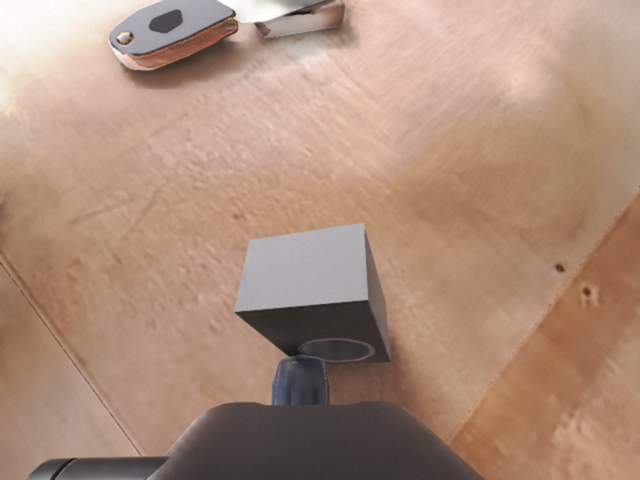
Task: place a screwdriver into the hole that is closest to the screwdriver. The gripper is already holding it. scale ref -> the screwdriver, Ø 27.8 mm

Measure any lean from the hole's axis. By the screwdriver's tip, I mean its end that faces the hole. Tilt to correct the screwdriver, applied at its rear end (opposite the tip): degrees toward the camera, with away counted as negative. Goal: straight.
16°

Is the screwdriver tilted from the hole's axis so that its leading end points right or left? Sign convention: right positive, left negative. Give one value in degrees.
-2

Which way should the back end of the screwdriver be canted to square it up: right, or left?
It should be canted left.
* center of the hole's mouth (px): (336, 351)
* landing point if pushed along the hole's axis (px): (301, 350)
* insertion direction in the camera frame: [0.04, -0.81, 0.59]
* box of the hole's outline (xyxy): [303, 340, 370, 360]
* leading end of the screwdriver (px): (301, 354)
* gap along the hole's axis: 2.0 mm

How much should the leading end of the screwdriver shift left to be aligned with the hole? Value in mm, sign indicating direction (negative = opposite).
-17.3
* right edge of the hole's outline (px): (369, 352)
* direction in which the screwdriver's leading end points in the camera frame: [0.00, -0.94, 0.35]

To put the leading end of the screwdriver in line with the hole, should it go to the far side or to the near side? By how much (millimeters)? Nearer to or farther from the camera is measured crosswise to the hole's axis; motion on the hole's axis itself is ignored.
1.2 mm to the near side
